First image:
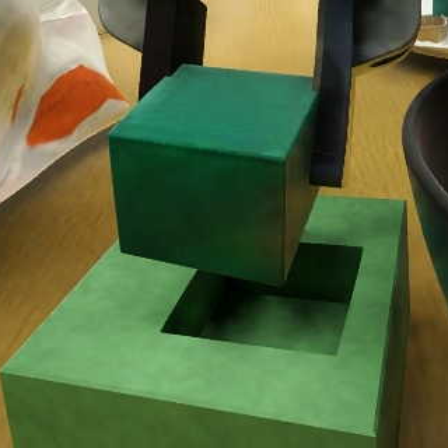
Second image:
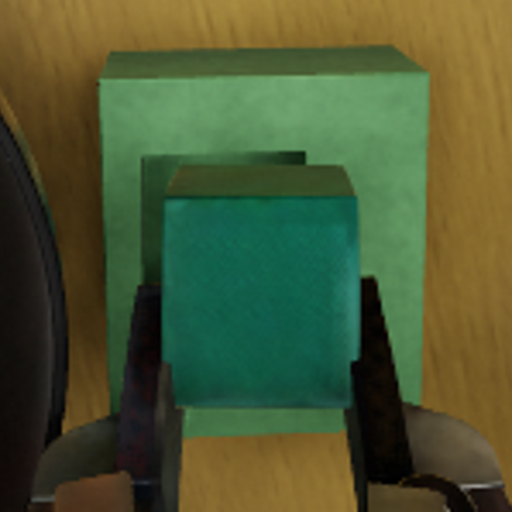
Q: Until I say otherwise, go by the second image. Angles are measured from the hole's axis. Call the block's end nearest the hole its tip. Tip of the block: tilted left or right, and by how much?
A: Right by 6°

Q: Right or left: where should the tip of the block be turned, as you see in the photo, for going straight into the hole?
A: left

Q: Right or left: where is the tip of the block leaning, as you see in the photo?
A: right

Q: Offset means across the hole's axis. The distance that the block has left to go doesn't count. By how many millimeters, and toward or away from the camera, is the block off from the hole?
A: 3 mm toward the camera.

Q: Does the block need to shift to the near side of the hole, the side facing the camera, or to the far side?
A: far

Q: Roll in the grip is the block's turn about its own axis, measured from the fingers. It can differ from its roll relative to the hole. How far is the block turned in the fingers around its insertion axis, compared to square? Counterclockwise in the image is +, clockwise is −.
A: -3°

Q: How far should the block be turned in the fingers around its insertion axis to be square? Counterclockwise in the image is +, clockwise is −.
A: 3°

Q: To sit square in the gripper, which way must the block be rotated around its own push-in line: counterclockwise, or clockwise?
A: It must be rotated counterclockwise, by 3 degrees.

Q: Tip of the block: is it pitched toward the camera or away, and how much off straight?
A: Away, 6°

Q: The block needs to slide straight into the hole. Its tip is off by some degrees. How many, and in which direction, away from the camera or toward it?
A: 6 degrees, away from the camera.

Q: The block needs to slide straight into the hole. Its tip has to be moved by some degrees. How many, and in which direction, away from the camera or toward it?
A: 6 degrees, toward the camera.

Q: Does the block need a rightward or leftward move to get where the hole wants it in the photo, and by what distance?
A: Leftward, 7 mm
